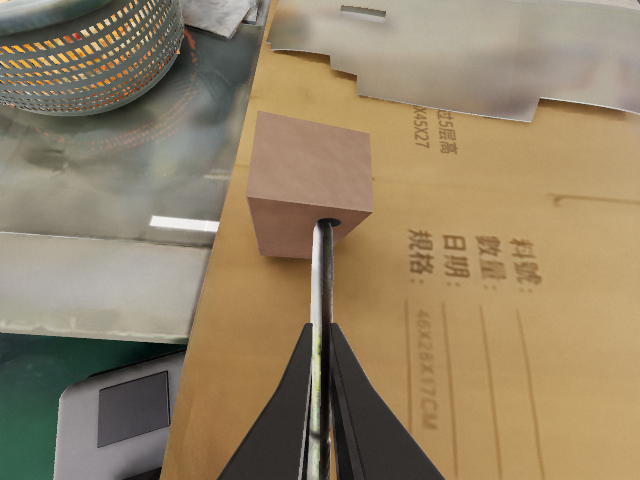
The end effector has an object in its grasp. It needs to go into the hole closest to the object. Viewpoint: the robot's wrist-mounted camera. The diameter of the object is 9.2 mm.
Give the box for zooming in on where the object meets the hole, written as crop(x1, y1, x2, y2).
crop(270, 210, 370, 310)
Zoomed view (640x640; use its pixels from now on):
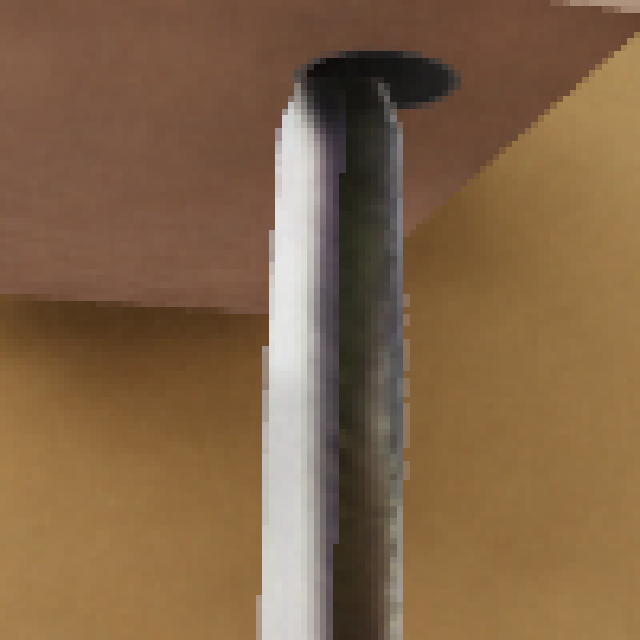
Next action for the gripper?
Tilt the object's back end 11 degrees to the near side, pivoting on its leading end. Move the object 3 mm right and 4 mm to the far side. Then guide it straight in.
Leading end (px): [341, 75]
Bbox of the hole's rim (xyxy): [301, 52, 452, 108]
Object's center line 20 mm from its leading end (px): [336, 368]
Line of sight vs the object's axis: 79 degrees
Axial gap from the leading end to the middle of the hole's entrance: 1 mm
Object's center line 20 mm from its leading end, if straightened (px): [335, 364]
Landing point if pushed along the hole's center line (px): [341, 57]
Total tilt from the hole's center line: 11 degrees
